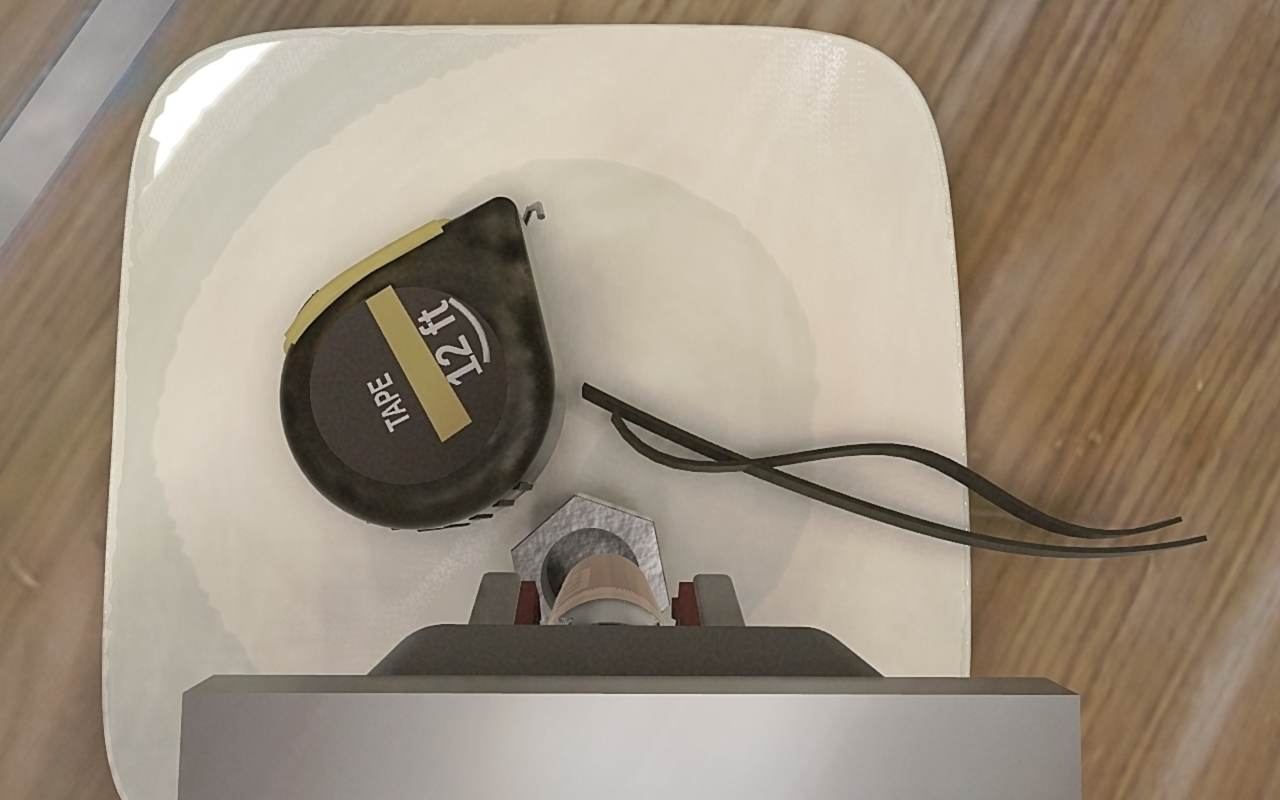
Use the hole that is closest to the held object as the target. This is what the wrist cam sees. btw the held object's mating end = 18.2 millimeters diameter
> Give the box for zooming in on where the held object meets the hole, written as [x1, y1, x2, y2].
[440, 480, 670, 710]
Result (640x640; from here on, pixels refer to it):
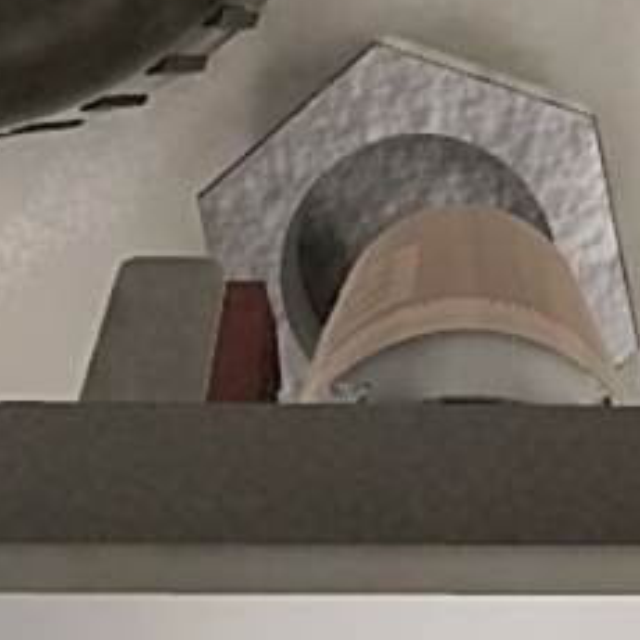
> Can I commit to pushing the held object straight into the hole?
Not yet. Move the held object 3.3 mm left and 3.0 mm up in the image. Then push it straight in.
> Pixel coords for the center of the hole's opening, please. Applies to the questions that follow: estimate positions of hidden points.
[418, 273]
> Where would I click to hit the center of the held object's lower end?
[461, 330]
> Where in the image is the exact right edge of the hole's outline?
[557, 272]
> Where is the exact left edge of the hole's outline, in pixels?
[279, 273]
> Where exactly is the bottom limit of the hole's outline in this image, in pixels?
[418, 414]
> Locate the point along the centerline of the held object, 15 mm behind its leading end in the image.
[462, 366]
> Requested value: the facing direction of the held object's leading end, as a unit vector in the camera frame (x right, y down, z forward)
[-0.04, 0.08, 1.00]
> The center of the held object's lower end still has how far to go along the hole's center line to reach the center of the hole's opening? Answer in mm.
Hard to tell when looking along the axis: probably 1 to 20 mm. A look from the side would help.
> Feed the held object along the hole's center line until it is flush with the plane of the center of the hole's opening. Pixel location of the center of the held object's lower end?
[462, 313]
